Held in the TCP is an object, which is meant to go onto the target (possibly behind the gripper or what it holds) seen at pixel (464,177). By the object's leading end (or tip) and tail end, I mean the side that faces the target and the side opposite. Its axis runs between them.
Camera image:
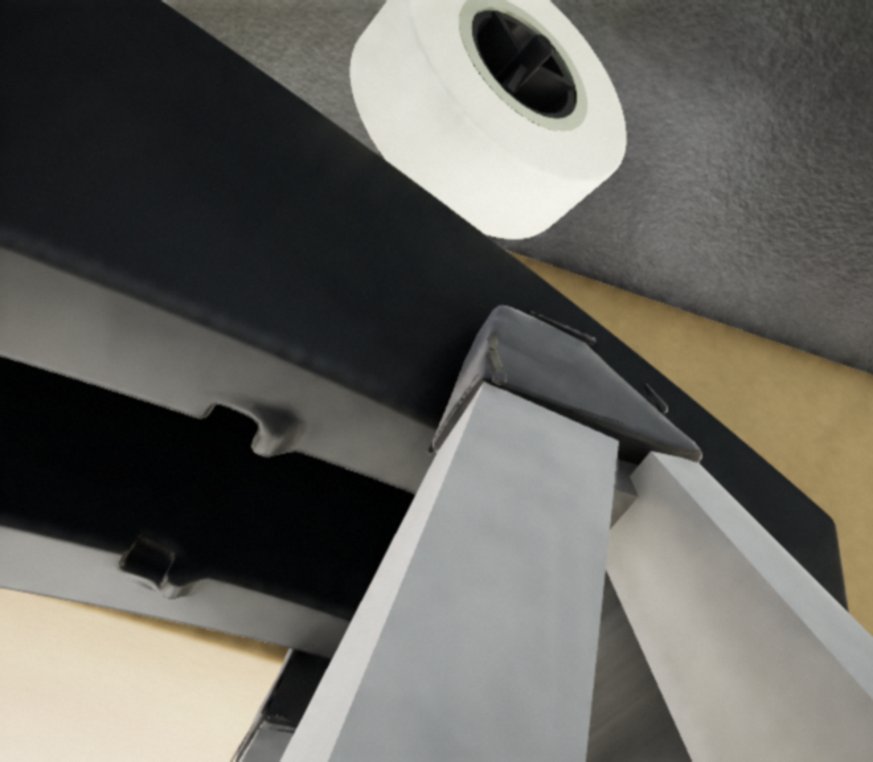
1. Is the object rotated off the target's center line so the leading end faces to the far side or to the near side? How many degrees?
Far side, 13 degrees
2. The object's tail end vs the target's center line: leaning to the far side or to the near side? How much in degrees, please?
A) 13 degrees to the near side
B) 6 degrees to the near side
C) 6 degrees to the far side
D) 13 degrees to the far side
A
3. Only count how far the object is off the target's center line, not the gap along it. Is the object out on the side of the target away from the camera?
Yes
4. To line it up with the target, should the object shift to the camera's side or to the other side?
the camera's side
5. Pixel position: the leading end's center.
[392, 342]
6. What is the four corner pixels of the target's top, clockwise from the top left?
[463, 116], [532, 169], [465, 232], [400, 185]
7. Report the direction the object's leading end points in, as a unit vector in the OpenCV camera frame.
[0.15, -0.58, 0.80]
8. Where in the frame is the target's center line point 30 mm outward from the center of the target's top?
[423, 300]
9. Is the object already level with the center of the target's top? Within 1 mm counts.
No
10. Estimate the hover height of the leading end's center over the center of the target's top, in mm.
32.4 mm
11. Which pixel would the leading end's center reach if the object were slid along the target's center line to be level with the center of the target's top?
[439, 209]
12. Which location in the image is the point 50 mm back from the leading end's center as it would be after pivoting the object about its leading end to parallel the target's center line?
[284, 648]
